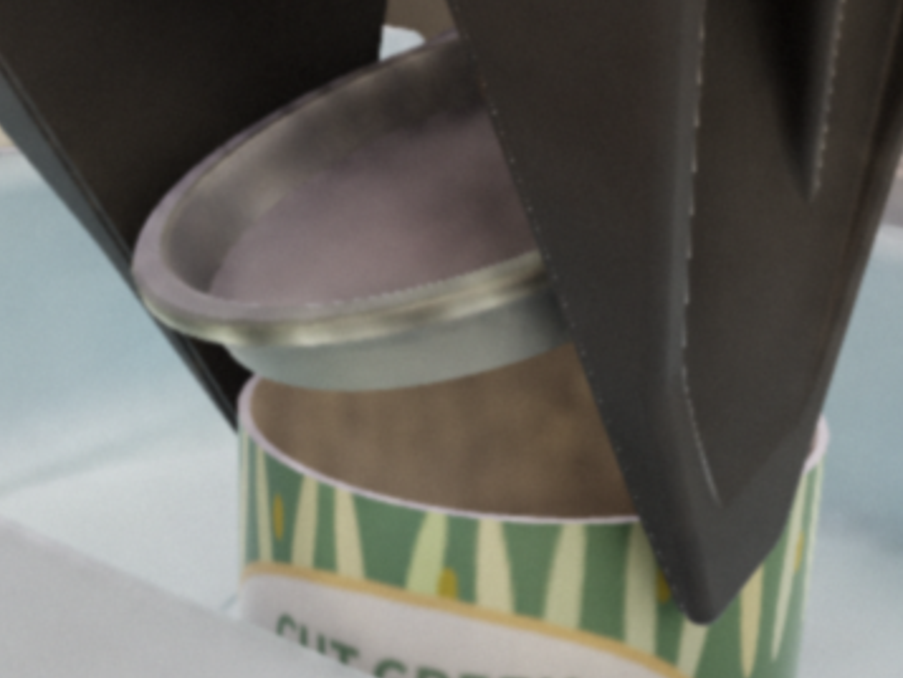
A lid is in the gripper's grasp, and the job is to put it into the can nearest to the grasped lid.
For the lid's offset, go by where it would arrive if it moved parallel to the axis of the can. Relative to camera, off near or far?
Near
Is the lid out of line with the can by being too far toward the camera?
Yes
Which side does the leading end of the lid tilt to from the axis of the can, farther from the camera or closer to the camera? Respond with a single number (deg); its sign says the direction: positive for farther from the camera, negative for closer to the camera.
14
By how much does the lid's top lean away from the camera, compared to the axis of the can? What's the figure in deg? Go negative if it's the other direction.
-14
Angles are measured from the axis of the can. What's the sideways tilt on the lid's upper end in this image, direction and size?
Left, 21°
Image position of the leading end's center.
[498, 216]
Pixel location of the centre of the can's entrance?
[540, 401]
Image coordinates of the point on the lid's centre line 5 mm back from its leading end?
[482, 172]
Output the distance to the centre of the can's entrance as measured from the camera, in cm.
14.6 cm
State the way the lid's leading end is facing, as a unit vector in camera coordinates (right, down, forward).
[0.26, 0.83, 0.50]
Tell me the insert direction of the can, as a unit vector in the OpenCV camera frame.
[-0.09, 0.96, 0.27]
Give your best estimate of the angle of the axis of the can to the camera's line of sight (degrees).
70
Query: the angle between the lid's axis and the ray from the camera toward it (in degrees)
66
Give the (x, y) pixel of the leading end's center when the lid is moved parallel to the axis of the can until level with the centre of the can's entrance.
[488, 416]
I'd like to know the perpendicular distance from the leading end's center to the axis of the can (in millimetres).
7.5
